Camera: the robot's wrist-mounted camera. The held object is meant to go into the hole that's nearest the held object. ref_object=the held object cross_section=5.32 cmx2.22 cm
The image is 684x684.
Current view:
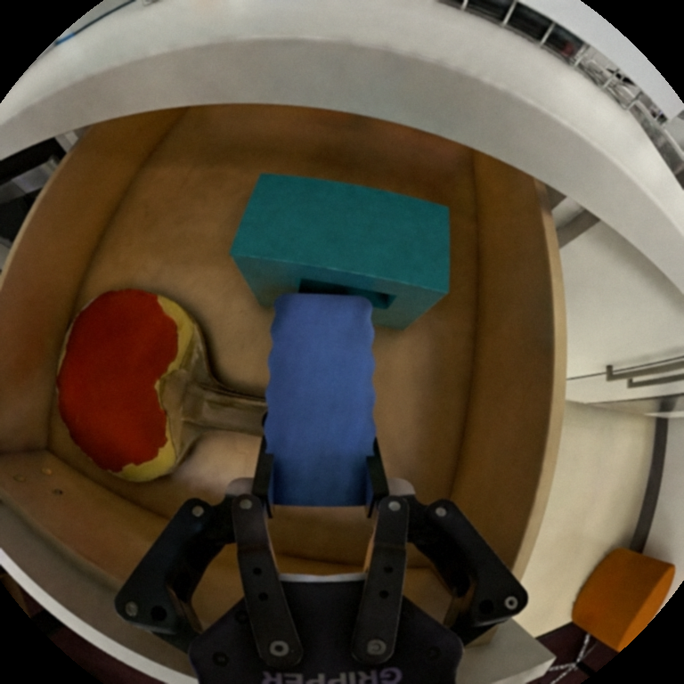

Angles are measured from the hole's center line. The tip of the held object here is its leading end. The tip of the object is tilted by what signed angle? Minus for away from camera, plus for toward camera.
-6°
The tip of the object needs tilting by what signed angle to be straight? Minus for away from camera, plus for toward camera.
+6°
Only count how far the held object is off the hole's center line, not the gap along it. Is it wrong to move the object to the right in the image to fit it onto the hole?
No
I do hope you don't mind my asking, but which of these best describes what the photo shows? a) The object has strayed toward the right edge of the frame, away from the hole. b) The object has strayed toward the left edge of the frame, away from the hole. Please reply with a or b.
b
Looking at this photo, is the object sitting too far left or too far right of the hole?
It's sitting too far left.
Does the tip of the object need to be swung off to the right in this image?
Yes.
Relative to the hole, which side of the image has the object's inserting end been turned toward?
Left
